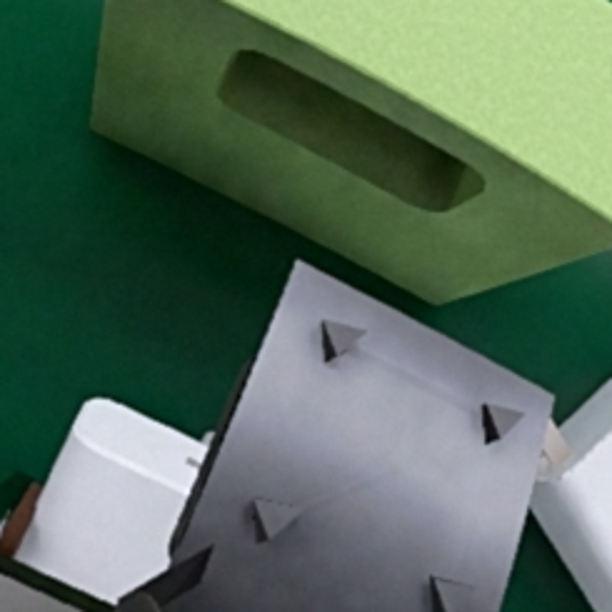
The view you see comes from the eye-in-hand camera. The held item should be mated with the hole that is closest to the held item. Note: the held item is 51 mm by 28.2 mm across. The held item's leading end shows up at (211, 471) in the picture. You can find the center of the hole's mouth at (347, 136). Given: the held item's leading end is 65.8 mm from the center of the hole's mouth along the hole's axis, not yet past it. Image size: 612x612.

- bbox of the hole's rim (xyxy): [209, 39, 499, 218]
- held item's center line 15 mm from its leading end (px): (174, 540)
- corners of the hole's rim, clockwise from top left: (237, 39), (499, 182), (434, 218), (209, 99)
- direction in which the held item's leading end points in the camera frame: [0.44, -0.87, -0.23]
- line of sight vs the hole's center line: 65°
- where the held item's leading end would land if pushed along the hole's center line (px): (355, 156)
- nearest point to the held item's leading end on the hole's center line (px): (196, 463)

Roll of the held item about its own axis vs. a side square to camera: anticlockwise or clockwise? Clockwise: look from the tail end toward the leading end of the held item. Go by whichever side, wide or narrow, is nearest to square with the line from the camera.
clockwise

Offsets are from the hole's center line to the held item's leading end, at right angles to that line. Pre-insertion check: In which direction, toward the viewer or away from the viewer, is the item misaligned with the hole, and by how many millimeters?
Away from the viewer, 7.1 mm

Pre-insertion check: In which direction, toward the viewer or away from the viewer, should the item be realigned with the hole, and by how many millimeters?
Toward the viewer, 7.1 mm

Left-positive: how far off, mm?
-2.9 mm

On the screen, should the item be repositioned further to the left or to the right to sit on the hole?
It should be repositioned further to the left.

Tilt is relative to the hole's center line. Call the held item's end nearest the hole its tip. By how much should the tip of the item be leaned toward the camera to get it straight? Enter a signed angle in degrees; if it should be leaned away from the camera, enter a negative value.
-19°

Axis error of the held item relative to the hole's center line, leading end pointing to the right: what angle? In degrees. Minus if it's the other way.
3
